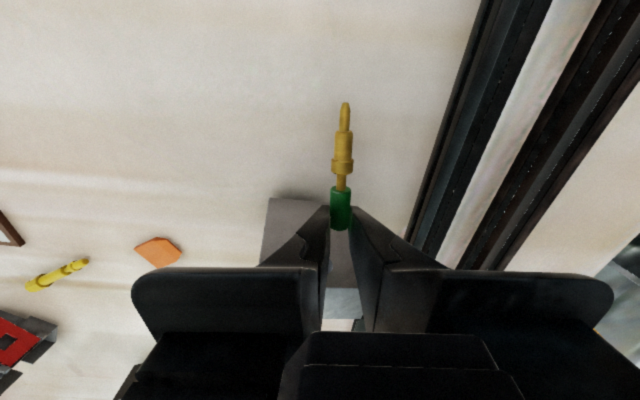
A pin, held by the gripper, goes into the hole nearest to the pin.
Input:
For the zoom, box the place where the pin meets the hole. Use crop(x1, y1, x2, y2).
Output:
crop(240, 140, 430, 330)
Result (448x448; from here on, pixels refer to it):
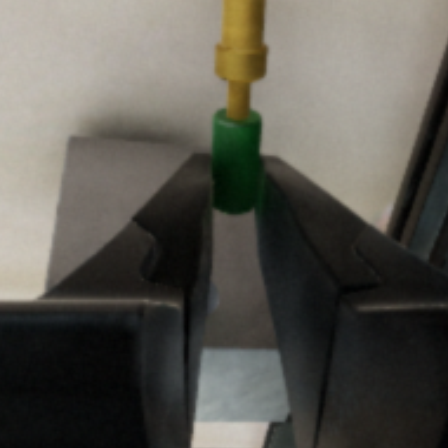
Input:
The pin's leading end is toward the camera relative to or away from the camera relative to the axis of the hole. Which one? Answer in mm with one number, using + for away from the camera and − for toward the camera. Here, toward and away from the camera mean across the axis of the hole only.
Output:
6.3
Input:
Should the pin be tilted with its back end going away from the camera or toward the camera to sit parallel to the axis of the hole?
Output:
Toward
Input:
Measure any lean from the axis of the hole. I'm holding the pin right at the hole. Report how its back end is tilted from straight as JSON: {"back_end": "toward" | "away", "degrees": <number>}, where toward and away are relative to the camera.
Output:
{"back_end": "away", "degrees": 5}
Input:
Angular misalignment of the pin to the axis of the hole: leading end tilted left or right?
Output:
Right
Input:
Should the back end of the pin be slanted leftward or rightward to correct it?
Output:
It should be slanted rightward.
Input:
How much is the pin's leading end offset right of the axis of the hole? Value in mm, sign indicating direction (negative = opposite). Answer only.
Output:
4.3
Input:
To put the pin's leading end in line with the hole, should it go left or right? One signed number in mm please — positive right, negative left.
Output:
-4.3
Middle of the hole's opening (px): [188, 292]
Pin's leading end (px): [232, 203]
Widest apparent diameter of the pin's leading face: 46 px
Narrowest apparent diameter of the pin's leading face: 25 px
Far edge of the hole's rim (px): [194, 270]
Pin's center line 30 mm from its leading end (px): [240, 64]
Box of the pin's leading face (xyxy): [209, 191, 255, 216]
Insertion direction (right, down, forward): [-0.17, 0.83, 0.53]
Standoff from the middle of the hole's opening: 22.3 mm
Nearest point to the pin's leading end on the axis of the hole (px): [207, 216]
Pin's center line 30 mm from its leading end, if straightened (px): [268, 74]
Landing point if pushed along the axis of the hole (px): [211, 278]
